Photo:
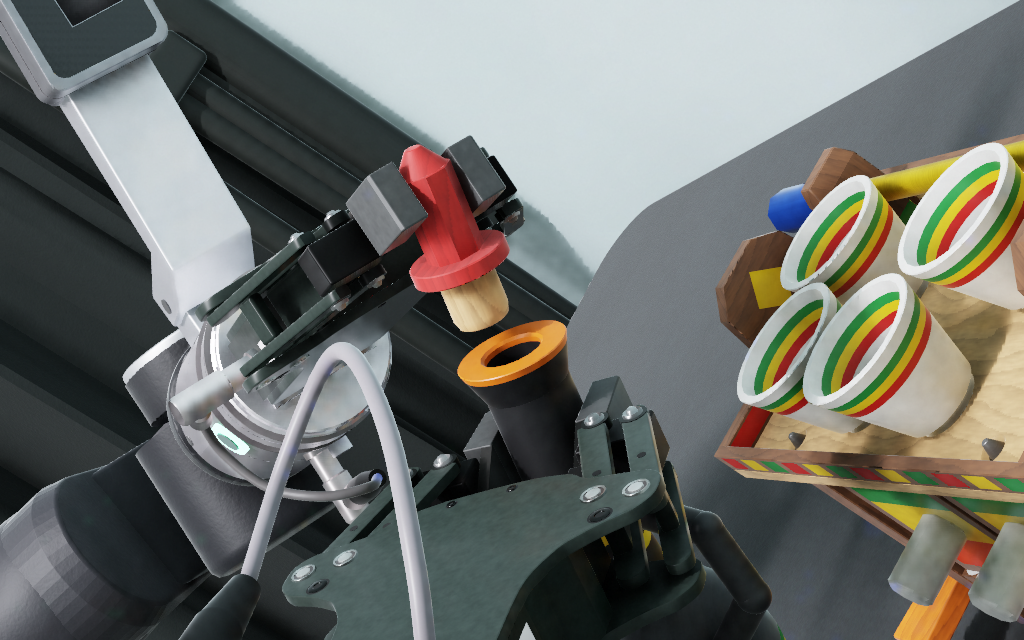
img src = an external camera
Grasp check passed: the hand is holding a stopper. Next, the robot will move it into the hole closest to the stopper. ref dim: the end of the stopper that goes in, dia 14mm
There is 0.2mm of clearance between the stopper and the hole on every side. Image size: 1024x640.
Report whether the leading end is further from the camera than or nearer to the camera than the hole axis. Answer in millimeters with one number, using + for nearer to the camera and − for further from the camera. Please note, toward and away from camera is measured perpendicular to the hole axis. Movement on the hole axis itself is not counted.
-7.1

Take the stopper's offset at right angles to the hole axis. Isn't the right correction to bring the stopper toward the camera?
Yes

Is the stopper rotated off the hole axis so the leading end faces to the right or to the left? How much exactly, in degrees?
Left, 1°
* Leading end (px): (484, 319)
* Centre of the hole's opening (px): (511, 349)
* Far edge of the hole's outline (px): (506, 339)
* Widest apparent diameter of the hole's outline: 62 px
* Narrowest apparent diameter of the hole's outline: 22 px
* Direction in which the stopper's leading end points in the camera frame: [0.36, 0.87, 0.35]
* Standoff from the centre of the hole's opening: 7.1 mm
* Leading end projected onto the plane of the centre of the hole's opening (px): (495, 345)
